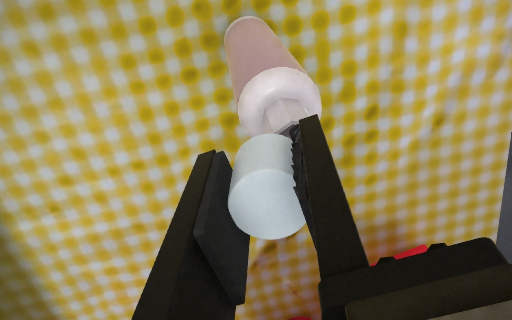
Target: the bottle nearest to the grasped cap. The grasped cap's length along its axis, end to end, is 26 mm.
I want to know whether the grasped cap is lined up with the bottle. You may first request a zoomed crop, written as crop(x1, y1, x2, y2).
crop(180, 70, 370, 260)
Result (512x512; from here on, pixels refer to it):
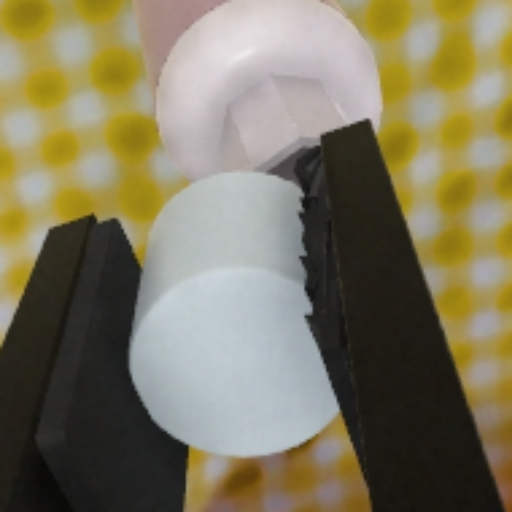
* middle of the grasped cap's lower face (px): x=242, y=258
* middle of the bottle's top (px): x=313, y=200
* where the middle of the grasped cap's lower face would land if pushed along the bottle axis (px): x=231, y=221
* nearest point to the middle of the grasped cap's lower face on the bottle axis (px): x=330, y=236
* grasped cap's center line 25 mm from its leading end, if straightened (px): x=278, y=374
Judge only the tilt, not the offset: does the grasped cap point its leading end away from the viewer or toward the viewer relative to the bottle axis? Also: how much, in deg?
away, 7°
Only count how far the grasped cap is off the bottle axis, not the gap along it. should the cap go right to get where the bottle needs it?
yes
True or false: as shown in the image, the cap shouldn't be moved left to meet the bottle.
True
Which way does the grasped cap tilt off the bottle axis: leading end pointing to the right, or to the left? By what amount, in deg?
right, 8°
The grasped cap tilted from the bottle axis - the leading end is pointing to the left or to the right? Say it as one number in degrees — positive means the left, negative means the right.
-8
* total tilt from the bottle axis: 10°
